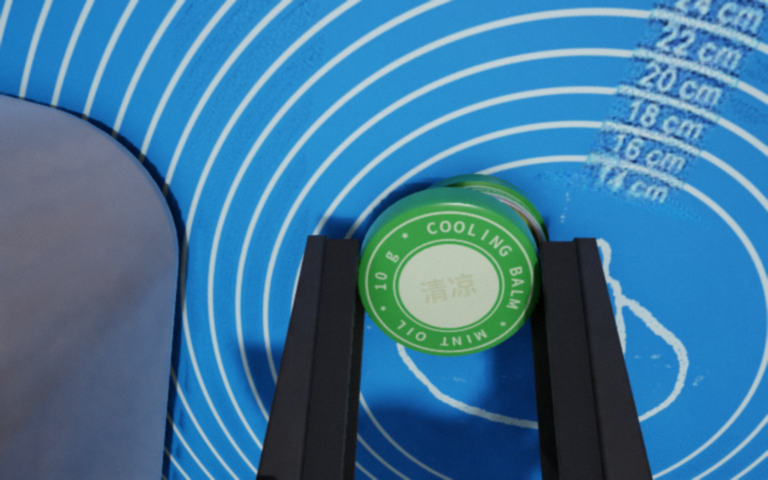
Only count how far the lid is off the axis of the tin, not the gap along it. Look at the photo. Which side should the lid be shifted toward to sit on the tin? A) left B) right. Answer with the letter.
B
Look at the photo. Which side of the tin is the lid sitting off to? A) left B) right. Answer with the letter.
A
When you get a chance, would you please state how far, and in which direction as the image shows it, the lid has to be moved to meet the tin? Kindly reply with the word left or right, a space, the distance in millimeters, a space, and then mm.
right 7 mm
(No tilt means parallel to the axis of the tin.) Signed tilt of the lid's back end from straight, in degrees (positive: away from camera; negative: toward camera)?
+4.0°
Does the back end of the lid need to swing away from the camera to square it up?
No
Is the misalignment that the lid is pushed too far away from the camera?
No
